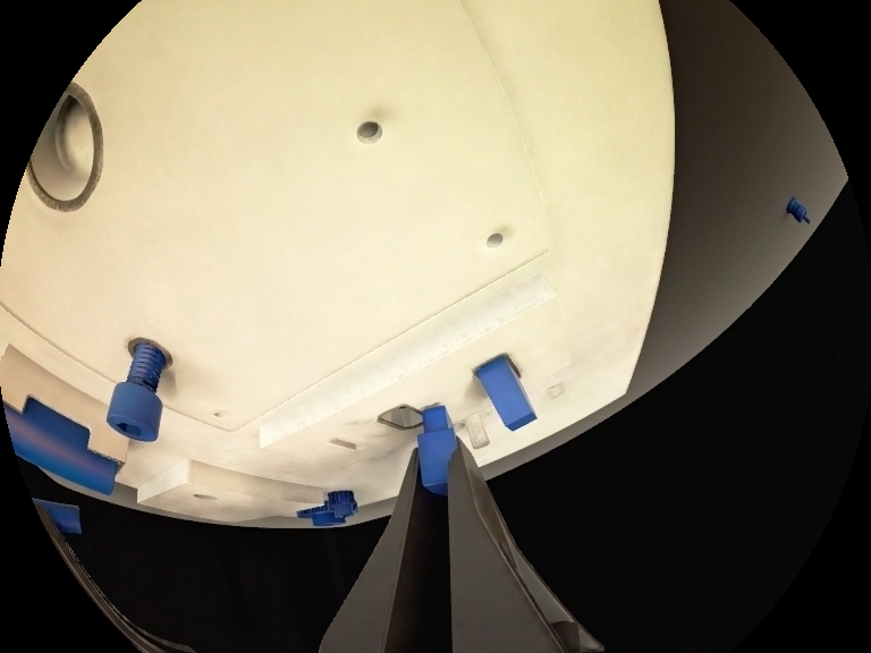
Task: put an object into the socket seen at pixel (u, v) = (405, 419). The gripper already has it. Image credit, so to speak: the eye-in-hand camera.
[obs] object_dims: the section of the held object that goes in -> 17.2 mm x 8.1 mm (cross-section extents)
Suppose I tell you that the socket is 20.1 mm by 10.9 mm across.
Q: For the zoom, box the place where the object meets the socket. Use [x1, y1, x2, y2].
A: [350, 330, 540, 520]
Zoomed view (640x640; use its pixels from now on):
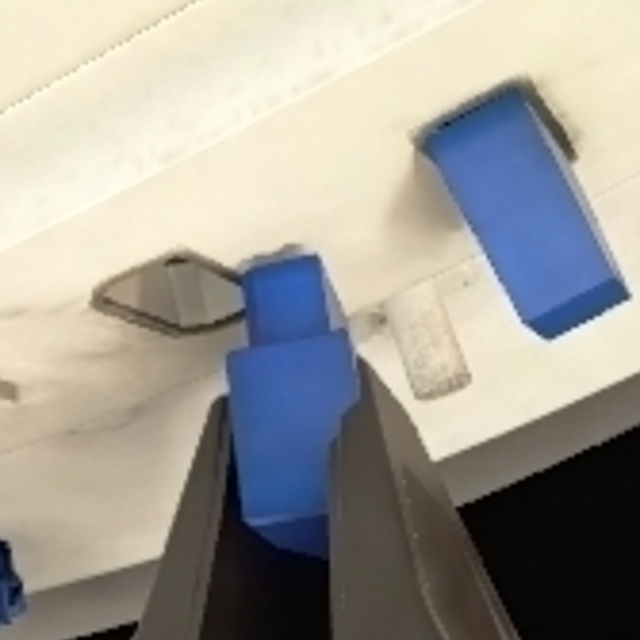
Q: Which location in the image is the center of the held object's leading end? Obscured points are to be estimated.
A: (295, 297)
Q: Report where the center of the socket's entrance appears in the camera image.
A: (185, 299)
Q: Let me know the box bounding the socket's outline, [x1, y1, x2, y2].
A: [104, 258, 271, 330]
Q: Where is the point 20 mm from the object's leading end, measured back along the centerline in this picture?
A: (323, 478)
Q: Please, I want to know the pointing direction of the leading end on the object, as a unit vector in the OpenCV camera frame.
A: [-0.13, -0.72, 0.69]
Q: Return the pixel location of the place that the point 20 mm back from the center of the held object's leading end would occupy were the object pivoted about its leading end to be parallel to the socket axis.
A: (350, 476)
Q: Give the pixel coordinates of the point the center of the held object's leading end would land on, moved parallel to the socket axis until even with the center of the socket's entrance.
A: (288, 271)
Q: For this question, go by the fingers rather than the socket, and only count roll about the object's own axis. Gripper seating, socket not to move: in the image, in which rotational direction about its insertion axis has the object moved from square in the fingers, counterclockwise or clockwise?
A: Clockwise
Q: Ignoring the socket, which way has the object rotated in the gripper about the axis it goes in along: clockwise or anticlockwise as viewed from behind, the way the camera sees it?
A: clockwise
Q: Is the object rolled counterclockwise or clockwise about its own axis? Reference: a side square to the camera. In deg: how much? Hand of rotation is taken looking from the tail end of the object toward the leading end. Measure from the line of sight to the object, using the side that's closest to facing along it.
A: counterclockwise, 9°
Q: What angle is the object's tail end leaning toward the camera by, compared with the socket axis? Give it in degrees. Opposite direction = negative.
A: 5
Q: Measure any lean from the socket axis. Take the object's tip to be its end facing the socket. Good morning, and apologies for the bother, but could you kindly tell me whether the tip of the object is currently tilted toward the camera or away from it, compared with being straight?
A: Away
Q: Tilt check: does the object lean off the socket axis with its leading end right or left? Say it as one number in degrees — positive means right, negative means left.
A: 7
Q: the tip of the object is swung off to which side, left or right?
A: right
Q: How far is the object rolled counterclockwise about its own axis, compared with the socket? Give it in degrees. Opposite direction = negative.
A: -16
